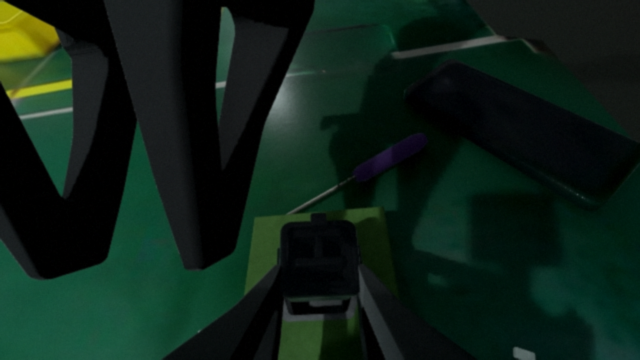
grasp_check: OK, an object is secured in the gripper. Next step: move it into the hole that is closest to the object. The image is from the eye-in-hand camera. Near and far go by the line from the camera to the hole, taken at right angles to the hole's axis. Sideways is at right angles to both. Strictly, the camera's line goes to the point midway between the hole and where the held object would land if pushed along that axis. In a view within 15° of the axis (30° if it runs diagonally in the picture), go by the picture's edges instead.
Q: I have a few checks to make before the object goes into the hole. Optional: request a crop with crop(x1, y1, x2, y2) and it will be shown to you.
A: crop(260, 210, 390, 340)
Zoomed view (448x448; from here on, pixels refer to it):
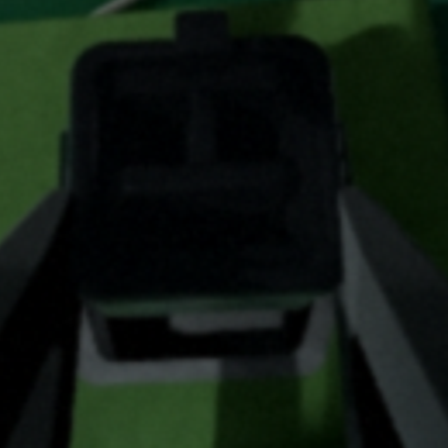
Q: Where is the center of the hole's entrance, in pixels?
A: (198, 254)
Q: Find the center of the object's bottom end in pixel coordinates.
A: (201, 206)
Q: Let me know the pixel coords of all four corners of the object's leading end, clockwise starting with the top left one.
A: (95, 112), (297, 105), (316, 309), (93, 319)
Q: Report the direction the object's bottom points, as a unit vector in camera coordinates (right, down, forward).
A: [-0.03, 0.50, 0.86]
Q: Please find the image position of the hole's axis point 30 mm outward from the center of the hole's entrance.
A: (162, 183)
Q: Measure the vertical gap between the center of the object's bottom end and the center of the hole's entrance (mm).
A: 22.0
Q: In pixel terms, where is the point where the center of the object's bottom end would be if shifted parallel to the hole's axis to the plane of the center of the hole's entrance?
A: (222, 256)
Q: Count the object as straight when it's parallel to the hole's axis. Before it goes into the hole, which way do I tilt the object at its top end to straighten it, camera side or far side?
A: Far side
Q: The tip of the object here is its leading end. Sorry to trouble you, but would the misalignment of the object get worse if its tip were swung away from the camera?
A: Yes
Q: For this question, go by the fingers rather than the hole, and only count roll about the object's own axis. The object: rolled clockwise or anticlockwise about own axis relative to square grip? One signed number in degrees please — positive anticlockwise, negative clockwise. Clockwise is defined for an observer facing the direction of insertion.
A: +2.4
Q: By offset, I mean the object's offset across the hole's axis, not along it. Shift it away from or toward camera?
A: Away
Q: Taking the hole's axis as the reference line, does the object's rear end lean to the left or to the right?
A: Right
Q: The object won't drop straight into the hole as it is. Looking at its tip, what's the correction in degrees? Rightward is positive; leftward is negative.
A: +6.1°
